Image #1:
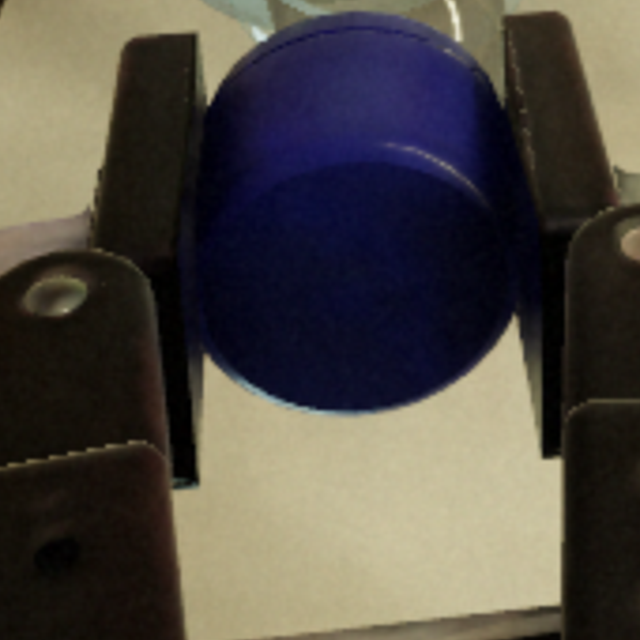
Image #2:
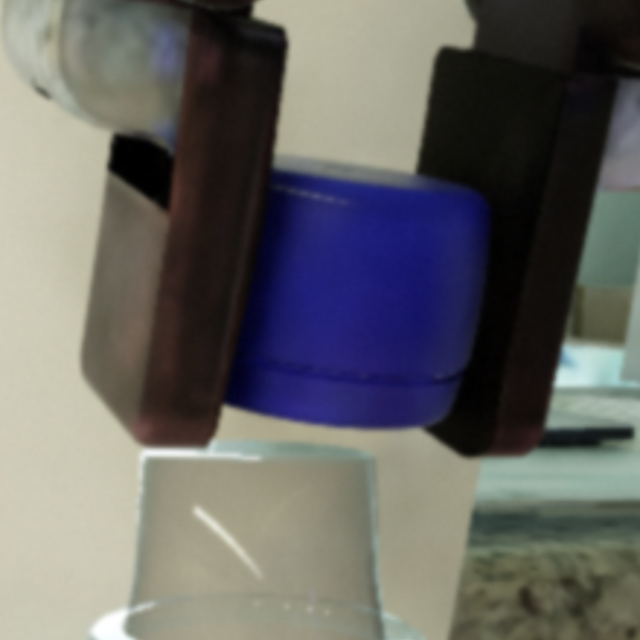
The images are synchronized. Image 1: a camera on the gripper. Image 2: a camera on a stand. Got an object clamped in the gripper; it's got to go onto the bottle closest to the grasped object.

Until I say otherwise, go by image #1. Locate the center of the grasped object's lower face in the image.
(354, 136)
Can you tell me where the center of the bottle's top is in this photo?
(399, 85)
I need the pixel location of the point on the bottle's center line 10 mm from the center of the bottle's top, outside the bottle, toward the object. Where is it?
(410, 160)
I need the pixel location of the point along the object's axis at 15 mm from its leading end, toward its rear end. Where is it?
(356, 238)
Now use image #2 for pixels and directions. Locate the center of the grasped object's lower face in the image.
(306, 390)
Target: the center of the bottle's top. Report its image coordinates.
(259, 453)
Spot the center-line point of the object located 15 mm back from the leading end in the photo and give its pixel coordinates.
(330, 240)
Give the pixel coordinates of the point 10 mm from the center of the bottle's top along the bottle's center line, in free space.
(261, 351)
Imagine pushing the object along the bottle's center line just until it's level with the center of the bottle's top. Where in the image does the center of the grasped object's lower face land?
(304, 451)
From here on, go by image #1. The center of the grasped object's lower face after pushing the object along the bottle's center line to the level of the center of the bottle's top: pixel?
(349, 91)
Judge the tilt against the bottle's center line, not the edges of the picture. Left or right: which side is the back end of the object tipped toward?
Left
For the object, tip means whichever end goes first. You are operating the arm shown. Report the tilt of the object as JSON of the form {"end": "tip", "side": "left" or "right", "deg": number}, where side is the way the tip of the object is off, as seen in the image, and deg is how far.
{"end": "tip", "side": "right", "deg": 3}
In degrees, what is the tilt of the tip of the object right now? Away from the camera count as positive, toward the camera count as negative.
+10°
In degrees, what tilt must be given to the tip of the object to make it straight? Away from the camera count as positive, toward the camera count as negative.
-10°
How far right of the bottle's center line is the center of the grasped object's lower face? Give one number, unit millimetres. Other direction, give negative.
-5
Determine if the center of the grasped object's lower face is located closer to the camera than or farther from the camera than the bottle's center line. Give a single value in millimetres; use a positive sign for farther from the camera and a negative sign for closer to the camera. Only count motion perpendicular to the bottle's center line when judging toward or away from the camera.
0
